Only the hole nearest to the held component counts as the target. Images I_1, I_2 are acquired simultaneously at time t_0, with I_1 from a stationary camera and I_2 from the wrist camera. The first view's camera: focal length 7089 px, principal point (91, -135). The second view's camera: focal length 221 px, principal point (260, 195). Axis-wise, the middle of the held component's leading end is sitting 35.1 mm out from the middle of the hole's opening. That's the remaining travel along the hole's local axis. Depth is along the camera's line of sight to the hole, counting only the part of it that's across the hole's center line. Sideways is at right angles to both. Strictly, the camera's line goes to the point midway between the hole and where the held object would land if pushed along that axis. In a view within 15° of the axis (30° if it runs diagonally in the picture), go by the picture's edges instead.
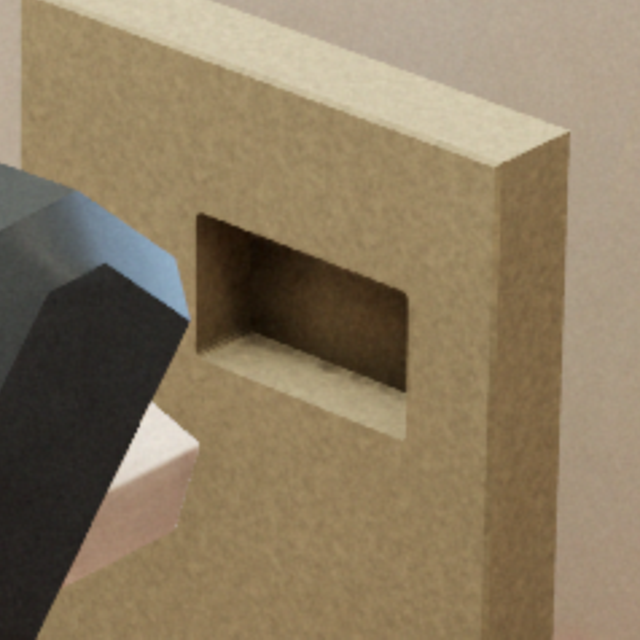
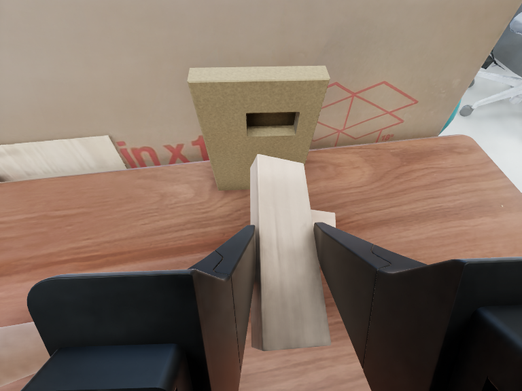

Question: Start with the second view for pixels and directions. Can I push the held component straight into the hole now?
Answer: Not yet. Turn the held component 19° counterclockwise, as seen from its back end. Then slide it straight in.

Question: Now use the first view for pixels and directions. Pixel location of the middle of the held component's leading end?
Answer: (107, 416)

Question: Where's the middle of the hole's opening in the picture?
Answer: (300, 325)

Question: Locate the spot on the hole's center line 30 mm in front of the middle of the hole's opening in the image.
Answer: (137, 403)

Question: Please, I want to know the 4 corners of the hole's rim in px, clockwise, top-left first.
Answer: (196, 210), (409, 293), (405, 442), (194, 356)

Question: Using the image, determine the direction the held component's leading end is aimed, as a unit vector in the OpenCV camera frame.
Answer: [0.70, -0.29, 0.65]

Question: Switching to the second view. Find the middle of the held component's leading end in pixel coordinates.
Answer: (276, 165)

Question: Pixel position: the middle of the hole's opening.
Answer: (272, 124)

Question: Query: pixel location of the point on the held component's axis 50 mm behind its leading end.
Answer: (283, 248)

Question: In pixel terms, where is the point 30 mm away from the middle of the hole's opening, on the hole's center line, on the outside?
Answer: (276, 159)

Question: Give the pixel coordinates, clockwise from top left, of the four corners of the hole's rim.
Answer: (245, 113), (300, 111), (295, 135), (246, 136)

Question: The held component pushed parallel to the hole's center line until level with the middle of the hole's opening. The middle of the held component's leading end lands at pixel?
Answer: (271, 124)

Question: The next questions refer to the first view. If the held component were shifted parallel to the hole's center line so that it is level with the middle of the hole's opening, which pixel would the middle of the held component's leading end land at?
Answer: (298, 324)
